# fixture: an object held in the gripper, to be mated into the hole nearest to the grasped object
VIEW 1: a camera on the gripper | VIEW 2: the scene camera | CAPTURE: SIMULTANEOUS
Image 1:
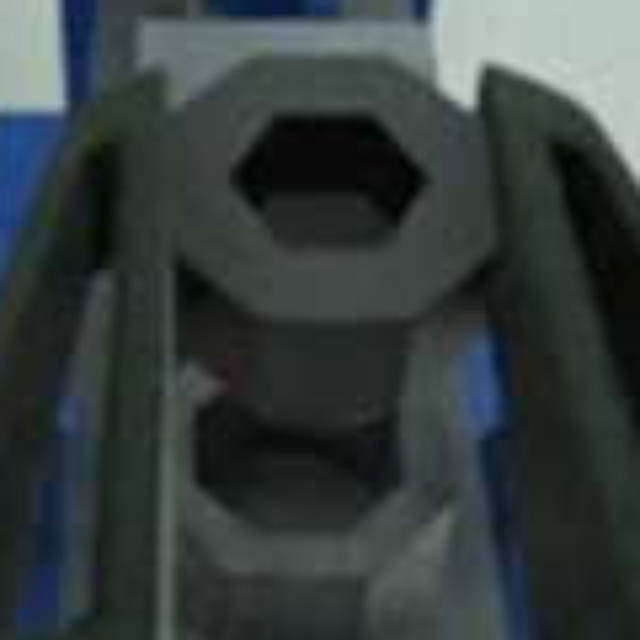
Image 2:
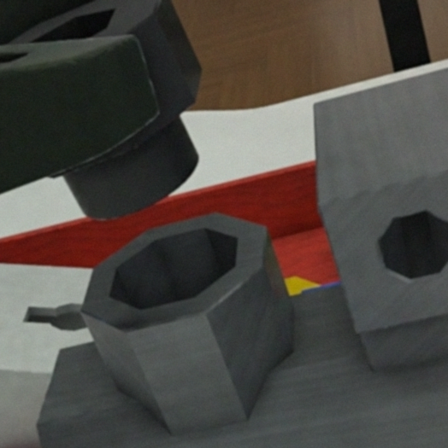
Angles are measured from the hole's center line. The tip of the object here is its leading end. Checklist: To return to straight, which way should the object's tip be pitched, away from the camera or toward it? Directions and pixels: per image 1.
The tip should be pitched 5.5° toward the camera.
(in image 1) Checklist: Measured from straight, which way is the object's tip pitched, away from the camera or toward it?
The tip is pitched 5.5° away from the camera.
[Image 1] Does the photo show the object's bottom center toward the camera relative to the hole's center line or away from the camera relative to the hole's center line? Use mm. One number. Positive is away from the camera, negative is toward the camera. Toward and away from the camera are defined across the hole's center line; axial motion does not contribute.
0.2
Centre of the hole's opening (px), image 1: (296, 446)
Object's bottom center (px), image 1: (311, 344)
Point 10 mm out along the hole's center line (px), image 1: (303, 373)
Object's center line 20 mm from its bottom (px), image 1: (328, 187)
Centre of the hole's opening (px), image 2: (174, 267)
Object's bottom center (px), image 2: (140, 183)
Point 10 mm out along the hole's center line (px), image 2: (149, 205)
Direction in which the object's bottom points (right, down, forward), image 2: [0.37, 0.78, 0.51]
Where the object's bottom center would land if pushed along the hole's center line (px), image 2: (175, 268)
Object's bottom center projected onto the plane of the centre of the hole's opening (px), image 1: (302, 444)
